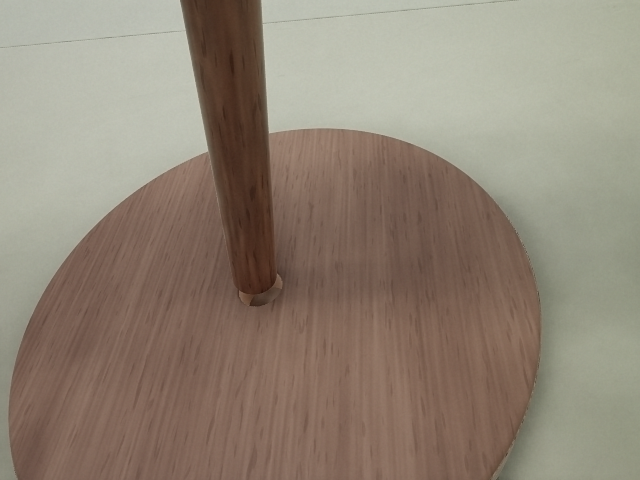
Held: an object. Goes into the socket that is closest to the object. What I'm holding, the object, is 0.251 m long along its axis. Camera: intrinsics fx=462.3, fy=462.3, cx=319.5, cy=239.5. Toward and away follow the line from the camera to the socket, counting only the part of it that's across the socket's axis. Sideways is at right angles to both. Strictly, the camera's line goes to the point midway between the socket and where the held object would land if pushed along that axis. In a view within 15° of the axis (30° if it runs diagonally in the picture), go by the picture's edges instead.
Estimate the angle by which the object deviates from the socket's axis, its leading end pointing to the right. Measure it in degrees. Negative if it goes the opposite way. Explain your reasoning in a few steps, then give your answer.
Leading end at (254, 277)
50 mm back along its center line: (235, 125)
If it were straight, that would be at (177, 126)
The difference has a component of 51.4 px to the right
At about 5.29 px/mm, that's 51.4 / 5.29 = 9.7 mm
Its rear end leans asin(9.7 / 50) = 11° that way, so its leading end points to the left
Final answer: -11

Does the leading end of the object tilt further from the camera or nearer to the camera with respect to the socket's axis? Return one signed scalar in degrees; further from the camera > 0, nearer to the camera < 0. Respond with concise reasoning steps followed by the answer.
If it were straight, the object would be seen about 41° from end-on
It's seen about 35° from end-on
Its rear end leans 41 - 35 = 6° nearer to the camera, so its leading end points further from the camera
Final answer: 6
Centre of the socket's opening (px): (259, 286)
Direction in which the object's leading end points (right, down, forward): [-0.04, 0.64, 0.77]
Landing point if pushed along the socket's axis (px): (260, 288)
